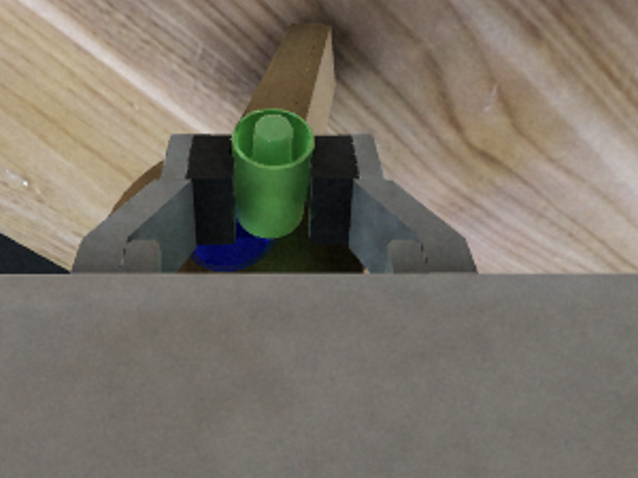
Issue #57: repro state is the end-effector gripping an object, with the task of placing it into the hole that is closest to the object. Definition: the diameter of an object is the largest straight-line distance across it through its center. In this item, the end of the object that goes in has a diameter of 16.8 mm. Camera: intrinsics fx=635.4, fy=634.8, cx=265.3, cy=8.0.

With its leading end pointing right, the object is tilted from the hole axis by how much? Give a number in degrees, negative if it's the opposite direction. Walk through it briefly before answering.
Leading end at (269, 209)
20 mm back along its center line: (272, 149)
If it were straight, that would be at (257, 146)
The difference has a component of 13.3 px right
At about 4.69 px/mm, that's 13.3 / 4.69 = 2.8 mm
Its tail end leans asin(2.8 / 20) = 8° that way, so its leading end points left
Answer: -8
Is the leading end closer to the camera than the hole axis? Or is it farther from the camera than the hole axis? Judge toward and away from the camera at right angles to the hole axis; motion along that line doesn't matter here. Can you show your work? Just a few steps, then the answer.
Leading end at (269, 209), hole at (231, 229)
Gap along the axis ≈ 6.3 mm
Pushed straight in, it lands at (272, 227)
Its miss has a component of 7.9 px closer to the camera
Scale that way ≈ 3.42 px/mm
Offset = 7.9 / 3.42 = 2.3 mm
Answer: closer
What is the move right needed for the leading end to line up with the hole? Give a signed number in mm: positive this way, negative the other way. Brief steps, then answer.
Leading end at (269, 209), hole at (231, 229)
Gap along the axis ≈ 6.3 mm
Pushed straight in, it lands at (272, 227)
Its miss has a component of 40.5 px right
Scale that way ≈ 4.24 px/mm
Offset = 40.5 / 4.24 = 9.6 mm
Answer: -9.6
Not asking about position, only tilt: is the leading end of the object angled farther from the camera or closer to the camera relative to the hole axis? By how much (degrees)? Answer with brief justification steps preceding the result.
If it were straight, the object would be seen about 41° from end-on
It's seen about 37° from end-on
Its tail end leans 41 - 37 = 4° closer to the camera, so its leading end points farther from the camera
Answer: farther, 4°
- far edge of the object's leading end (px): (263, 182)
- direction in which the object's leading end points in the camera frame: [-0.03, 0.82, 0.58]
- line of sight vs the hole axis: 40°
